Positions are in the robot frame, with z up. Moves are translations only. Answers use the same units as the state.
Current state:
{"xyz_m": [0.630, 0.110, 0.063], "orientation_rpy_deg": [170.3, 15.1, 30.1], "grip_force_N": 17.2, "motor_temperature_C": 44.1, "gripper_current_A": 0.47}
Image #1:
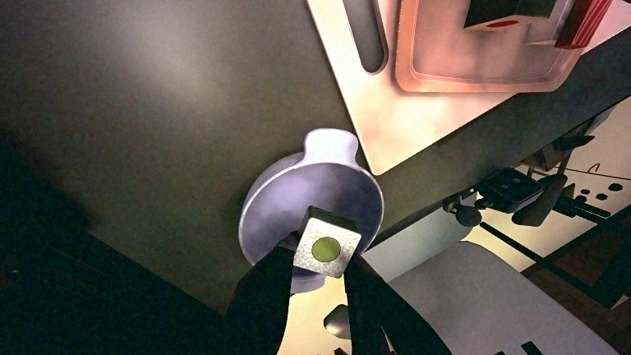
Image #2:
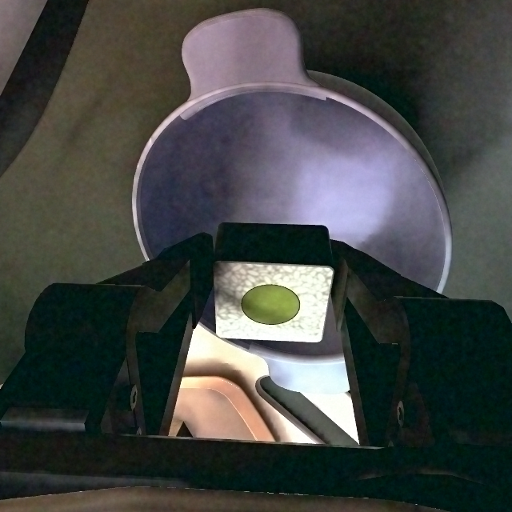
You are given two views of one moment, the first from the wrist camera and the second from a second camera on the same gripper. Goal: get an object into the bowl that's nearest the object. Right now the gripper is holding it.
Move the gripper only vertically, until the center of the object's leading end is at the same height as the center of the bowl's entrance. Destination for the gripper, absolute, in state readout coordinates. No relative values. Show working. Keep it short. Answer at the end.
Now at [0.630, 0.110, 0.063]
Move by [0.000, 0.000, -0.007]
x: 0.630 + 0.000 = 0.630
y: 0.110 + 0.000 = 0.110
z: 0.063 - 0.007 = 0.056
So: [0.630, 0.110, 0.056]
